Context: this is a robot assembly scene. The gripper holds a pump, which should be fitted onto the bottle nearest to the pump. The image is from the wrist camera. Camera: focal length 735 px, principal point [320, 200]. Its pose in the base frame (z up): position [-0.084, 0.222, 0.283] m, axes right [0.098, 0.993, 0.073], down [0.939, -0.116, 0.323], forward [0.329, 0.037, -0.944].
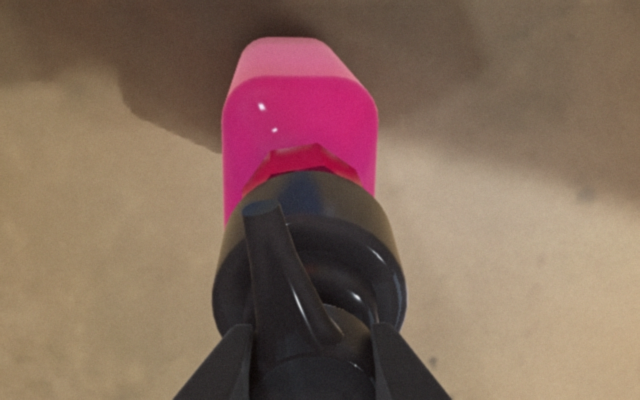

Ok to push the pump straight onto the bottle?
Not yet. Swing the pump's back end 3° right and 4° closer to the camera, pivoting on its leading end. Then guide it straight on.

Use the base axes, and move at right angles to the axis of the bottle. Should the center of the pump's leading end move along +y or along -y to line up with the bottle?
+y

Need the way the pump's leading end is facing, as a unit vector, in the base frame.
[-0.08, 0.05, -1.00]

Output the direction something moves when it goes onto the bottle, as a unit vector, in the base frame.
[0.00, 0.00, -1.00]

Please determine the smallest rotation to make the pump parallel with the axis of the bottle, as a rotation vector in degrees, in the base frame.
[-3, -4, 0]

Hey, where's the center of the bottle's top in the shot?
[308, 229]

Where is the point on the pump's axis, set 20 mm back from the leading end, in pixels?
[310, 302]

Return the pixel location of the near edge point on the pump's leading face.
[295, 171]

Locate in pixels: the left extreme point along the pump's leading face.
[223, 261]

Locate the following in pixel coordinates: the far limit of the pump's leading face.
[319, 323]

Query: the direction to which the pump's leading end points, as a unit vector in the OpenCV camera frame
[-0.03, -0.40, 0.92]

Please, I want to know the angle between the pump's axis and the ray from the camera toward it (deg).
27

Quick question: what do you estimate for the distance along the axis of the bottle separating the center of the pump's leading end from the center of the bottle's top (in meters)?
0.0113

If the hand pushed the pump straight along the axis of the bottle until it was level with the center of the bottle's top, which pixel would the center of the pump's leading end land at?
[305, 230]
